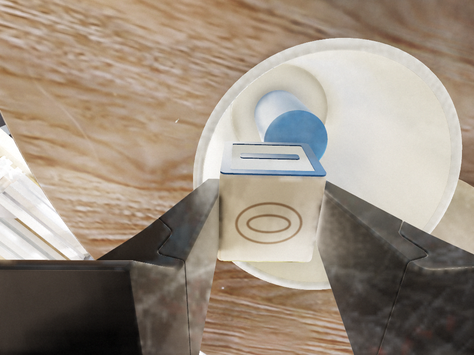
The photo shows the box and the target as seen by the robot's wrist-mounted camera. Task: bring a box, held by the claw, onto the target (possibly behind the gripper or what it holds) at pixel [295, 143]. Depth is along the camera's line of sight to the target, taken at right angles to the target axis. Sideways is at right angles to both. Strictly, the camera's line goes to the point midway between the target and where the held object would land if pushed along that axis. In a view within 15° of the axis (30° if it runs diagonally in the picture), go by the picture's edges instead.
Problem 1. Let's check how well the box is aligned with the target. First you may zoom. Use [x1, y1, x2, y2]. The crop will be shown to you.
[150, 40, 360, 250]
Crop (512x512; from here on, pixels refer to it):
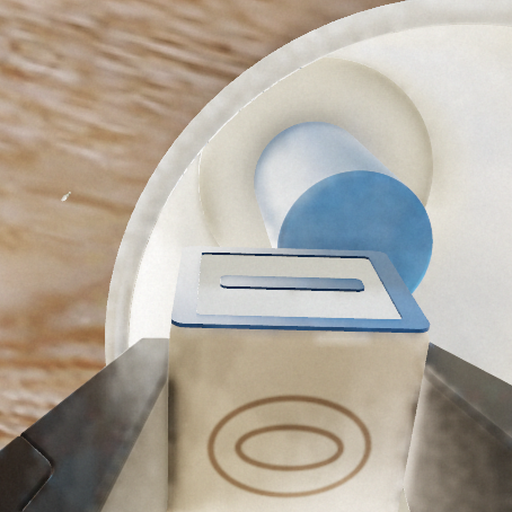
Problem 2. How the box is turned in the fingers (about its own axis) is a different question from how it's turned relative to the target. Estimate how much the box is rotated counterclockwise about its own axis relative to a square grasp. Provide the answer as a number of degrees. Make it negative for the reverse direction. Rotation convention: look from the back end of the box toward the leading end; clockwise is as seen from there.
-1
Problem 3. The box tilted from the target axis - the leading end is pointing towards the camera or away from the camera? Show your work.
If it were straight, the box would be seen about 24° from end-on
It's seen about 27° from end-on
Its back end leans 27 - 24 = 3° away from the camera, so its leading end points towards the camera
=> towards
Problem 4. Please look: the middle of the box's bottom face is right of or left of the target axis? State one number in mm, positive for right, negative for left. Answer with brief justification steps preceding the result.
Leading end at (274, 343), target at (355, 250)
Gap along the axis ≈ 33.4 mm
Pushed straight on, it lands at (257, 273)
Its miss has a component of 98.9 px left
Scale that way ≈ 5.37 px/mm
Offset = 98.9 / 5.37 = 18.4 mm
=> -18.4
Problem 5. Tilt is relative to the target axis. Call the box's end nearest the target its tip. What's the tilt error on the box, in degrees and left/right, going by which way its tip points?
2° right
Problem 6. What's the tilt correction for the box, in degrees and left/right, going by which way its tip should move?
2° left
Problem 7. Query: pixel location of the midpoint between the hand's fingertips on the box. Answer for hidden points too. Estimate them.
(267, 376)
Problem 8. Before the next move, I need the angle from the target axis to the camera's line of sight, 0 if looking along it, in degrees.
21
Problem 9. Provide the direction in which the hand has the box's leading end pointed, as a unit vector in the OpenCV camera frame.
[-0.02, -0.44, 0.90]
